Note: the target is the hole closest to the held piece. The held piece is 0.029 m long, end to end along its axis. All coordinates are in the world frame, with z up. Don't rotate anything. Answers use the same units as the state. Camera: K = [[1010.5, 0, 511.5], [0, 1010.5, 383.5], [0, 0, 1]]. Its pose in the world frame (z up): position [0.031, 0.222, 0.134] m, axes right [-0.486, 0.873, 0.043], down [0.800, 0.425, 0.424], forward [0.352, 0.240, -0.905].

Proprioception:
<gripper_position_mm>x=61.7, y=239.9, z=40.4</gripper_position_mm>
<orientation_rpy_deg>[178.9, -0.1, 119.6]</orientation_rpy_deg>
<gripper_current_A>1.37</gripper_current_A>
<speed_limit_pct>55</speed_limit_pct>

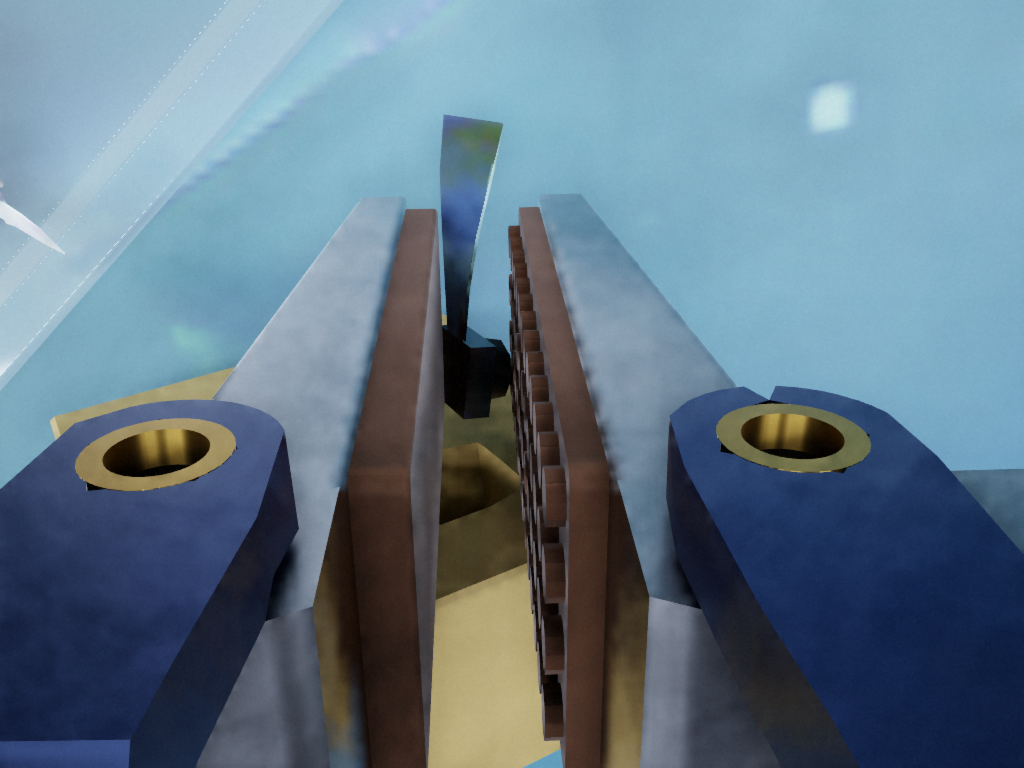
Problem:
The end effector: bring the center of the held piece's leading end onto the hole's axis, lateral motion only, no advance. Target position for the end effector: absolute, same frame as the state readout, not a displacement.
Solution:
x=63.1, y=237.8, z=47.6
